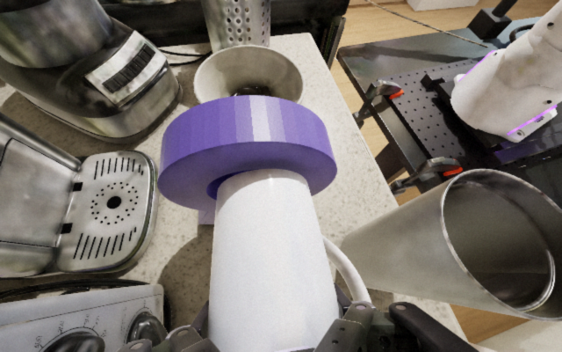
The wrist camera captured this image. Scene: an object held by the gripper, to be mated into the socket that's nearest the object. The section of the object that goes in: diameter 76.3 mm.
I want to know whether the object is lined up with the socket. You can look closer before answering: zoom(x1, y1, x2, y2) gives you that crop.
zoom(130, 2, 480, 352)
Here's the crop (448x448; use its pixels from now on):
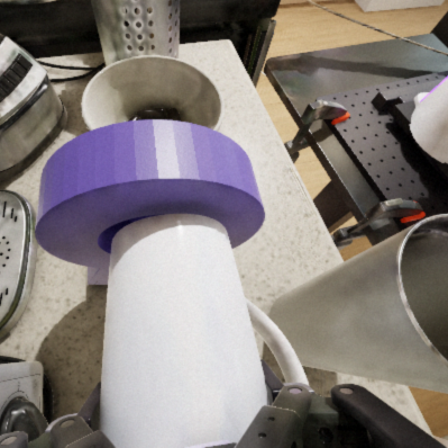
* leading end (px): (170, 236)
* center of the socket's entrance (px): (158, 240)
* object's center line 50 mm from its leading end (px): (177, 318)
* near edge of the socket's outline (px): (154, 214)
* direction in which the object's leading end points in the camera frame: [-0.12, -0.91, 0.41]
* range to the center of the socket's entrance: 19.0 cm
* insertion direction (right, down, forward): [-0.14, -0.90, 0.41]
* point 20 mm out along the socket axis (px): (160, 268)
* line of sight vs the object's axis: 68.3°
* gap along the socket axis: 5 mm
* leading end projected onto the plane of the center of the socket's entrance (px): (169, 229)

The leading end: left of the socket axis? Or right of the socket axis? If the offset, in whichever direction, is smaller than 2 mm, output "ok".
right

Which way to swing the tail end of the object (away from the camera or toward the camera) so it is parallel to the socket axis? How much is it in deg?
0.0°

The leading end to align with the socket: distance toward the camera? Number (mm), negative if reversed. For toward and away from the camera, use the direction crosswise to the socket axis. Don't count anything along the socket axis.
-16

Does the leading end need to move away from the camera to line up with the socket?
yes
